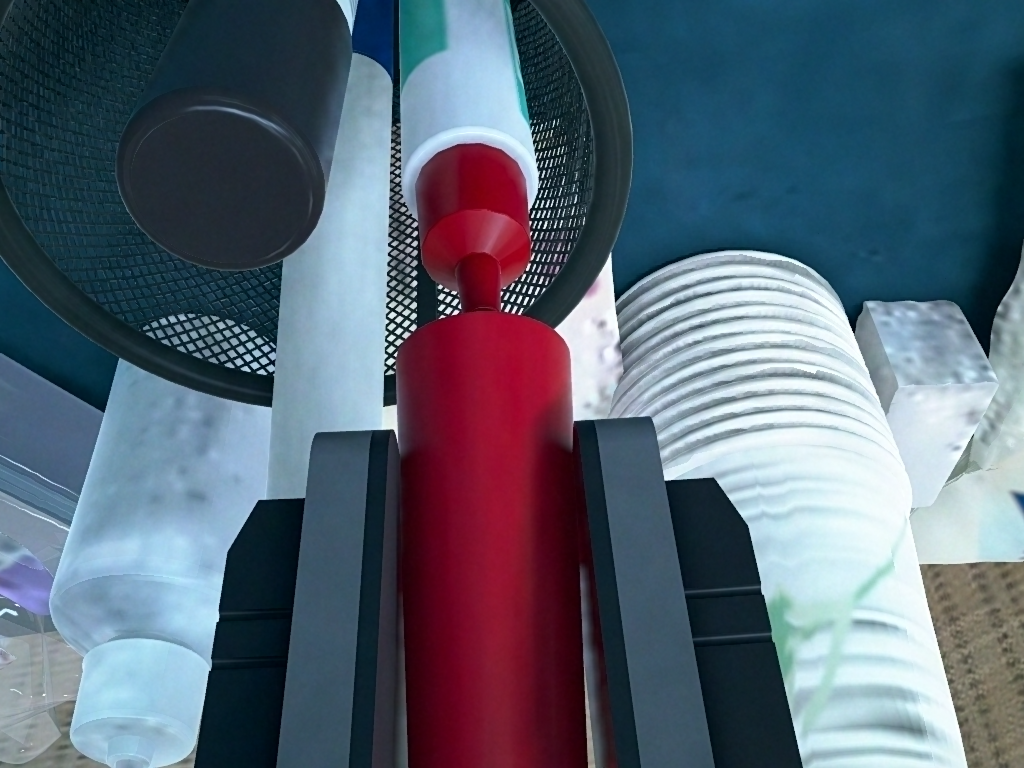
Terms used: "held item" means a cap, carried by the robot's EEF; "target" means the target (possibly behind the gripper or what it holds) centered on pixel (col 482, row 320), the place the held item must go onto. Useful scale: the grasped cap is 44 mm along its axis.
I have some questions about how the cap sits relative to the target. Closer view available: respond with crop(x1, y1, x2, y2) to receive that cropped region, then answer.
crop(200, 230, 730, 760)
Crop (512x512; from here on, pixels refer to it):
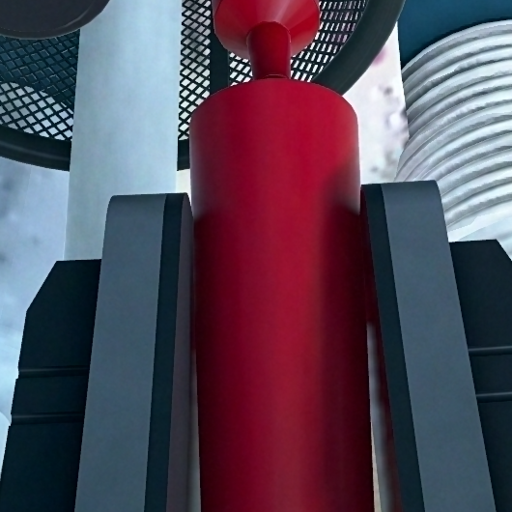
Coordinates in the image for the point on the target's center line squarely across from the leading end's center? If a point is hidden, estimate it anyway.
(273, 125)
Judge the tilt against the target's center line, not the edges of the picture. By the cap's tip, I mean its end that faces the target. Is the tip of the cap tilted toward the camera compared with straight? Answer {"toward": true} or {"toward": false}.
{"toward": true}
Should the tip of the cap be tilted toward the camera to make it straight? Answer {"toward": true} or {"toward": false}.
{"toward": false}
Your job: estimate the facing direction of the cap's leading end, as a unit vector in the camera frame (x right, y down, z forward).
[-0.04, -0.85, 0.52]
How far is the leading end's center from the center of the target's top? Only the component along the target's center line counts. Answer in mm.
5.7 mm
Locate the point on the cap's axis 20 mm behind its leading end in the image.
(280, 304)
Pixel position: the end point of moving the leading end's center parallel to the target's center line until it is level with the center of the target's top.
(272, 88)
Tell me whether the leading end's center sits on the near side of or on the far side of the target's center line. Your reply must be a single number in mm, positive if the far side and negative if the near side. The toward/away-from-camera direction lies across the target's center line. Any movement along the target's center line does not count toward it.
0.1
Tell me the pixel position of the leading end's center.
(273, 126)
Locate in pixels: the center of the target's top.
(272, 87)
